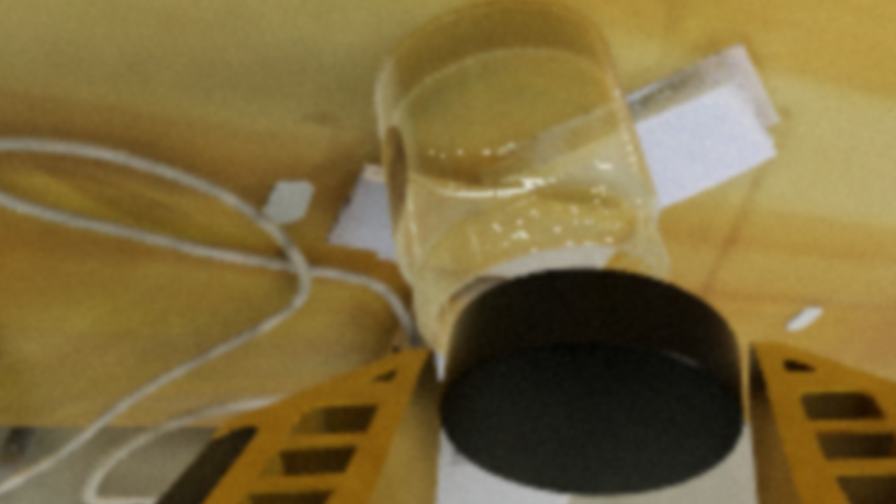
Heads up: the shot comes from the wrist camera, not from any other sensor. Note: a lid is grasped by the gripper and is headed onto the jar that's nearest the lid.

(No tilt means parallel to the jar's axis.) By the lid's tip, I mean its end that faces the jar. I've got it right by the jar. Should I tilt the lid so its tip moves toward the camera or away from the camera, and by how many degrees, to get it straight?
Tip toward the camera, 9°

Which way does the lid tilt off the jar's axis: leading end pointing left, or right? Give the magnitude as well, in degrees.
Right, 15°

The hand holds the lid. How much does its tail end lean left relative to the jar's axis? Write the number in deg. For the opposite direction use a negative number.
15

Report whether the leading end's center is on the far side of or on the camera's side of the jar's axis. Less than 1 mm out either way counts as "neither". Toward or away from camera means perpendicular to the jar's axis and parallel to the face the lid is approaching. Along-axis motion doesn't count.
Camera's side

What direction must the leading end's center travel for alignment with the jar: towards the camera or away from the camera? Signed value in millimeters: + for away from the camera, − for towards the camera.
3.3
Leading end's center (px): (594, 352)
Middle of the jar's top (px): (548, 309)
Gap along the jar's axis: 11.6 mm
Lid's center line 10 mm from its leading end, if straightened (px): (609, 409)
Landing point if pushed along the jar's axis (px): (578, 292)
